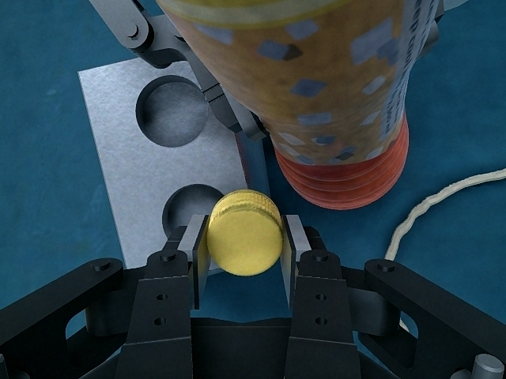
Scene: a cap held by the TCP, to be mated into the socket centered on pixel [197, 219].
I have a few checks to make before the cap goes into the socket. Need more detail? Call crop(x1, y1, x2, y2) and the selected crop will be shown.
crop(100, 89, 390, 379)
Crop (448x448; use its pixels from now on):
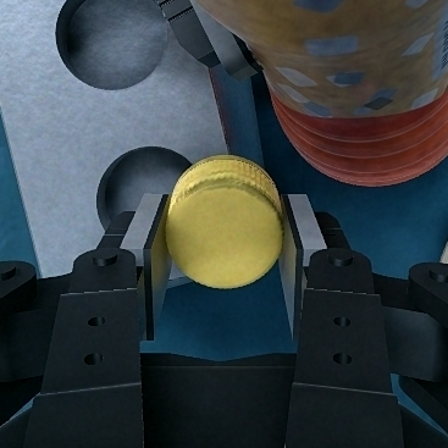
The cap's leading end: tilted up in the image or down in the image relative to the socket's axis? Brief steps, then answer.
Leading end at [225, 207]
20 mm back along its center line: [225, 237]
If it were straight, that would be at [224, 216]
The difference has a component of 21.1 px down in the image
At about 4.03 px/mm, that's 21.1 / 4.03 = 5.2 mm
Its tail end leans asin(5.2 / 20) = 15° that way, so its leading end points up in the image
Answer: up
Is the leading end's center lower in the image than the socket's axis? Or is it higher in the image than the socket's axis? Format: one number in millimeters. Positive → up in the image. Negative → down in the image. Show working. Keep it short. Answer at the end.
Leading end at [225, 207], socket at [151, 201]
Gap along the axis ≈ 11.5 mm
Pushed straight in, it lands at [225, 202]
Its miss has a component of 1.2 px down in the image
Scale that way ≈ 3.32 px/mm
Offset = 1.2 / 3.32 = 0.4 mm
Answer: -0.4
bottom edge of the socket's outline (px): [151, 256]
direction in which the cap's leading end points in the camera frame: [-0.01, -0.29, 0.96]
